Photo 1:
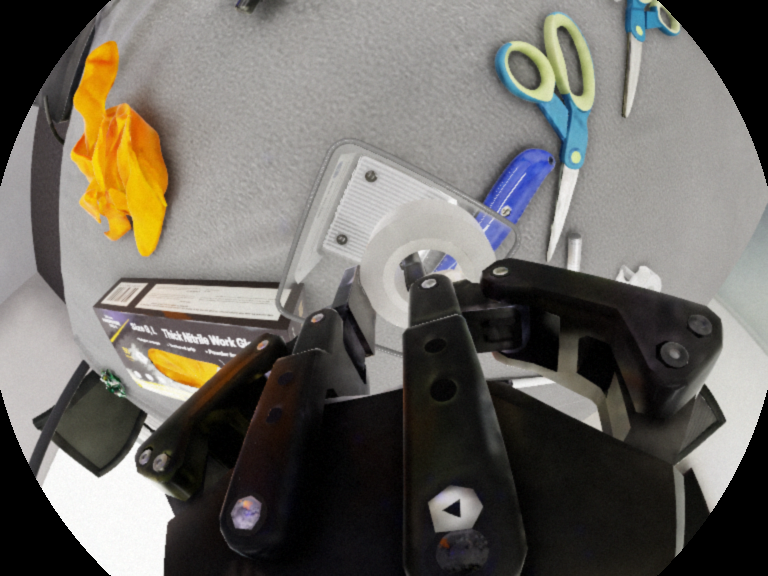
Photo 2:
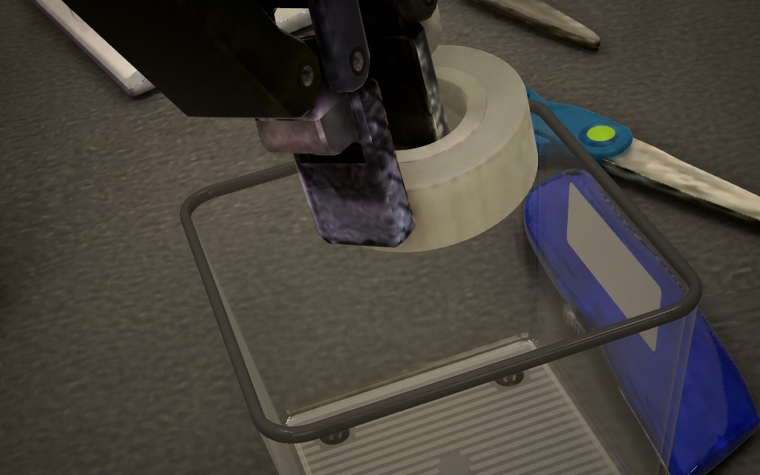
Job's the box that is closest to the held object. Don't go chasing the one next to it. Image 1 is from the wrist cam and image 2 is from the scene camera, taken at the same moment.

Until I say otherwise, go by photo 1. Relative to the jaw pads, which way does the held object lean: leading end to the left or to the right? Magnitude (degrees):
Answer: Right, 9°
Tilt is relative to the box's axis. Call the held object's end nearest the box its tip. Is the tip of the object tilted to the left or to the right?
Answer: The tip is tilted to the right.
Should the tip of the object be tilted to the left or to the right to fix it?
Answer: The tip should be tilted to the left.
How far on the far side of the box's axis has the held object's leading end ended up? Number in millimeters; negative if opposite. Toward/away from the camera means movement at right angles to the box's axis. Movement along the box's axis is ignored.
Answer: -8
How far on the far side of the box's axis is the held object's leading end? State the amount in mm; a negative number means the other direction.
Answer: -8
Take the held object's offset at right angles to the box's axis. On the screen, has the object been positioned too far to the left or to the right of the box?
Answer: It has been positioned too far to the right.
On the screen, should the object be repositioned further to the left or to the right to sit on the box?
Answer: It should be repositioned further to the left.
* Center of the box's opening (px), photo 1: [392, 274]
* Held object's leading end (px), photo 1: [428, 257]
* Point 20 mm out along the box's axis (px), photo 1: [394, 298]
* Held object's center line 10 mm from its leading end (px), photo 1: [428, 269]
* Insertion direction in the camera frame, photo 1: [-0.01, -0.54, 0.84]
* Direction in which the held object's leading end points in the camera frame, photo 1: [0.11, -0.56, 0.82]
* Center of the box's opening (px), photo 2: [418, 240]
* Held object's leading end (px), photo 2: [426, 174]
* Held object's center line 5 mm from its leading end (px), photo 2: [422, 159]
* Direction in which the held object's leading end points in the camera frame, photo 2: [0.21, 0.73, 0.65]
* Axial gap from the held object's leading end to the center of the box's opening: 5 mm
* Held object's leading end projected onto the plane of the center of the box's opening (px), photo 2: [428, 193]
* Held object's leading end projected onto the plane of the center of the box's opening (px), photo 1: [426, 252]
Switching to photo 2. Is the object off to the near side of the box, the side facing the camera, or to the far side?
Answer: far
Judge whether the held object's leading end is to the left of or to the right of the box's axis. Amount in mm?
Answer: Right, 4 mm
